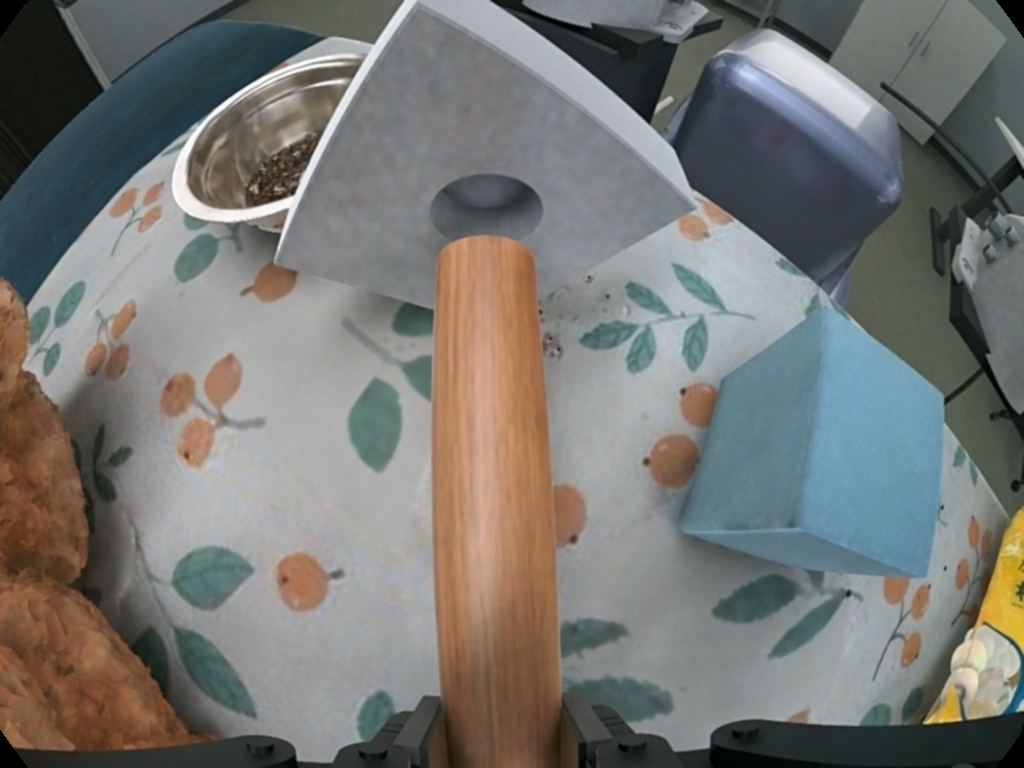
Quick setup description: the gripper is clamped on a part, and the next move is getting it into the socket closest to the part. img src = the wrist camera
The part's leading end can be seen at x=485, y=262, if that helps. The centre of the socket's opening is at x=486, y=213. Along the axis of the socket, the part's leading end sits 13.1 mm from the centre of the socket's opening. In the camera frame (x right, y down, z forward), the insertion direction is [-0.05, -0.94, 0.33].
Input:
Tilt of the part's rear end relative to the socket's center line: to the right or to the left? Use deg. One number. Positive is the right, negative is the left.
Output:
-1

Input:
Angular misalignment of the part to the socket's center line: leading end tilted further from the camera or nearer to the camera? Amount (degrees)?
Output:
nearer, 4°

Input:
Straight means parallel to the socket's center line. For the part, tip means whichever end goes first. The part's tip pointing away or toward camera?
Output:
toward

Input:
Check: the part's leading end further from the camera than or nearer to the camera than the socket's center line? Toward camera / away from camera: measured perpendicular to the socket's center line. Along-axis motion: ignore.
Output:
further

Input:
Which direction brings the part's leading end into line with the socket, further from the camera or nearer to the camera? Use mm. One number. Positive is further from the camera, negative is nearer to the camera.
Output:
-4.5

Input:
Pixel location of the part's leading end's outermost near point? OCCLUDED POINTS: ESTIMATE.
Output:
x=484, y=233

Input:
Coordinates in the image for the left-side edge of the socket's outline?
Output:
x=430, y=216

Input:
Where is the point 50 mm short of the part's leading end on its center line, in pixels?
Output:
x=489, y=457

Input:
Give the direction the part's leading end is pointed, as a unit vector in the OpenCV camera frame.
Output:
[-0.04, -0.97, 0.26]

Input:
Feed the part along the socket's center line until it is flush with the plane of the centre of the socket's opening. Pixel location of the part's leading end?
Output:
x=484, y=224
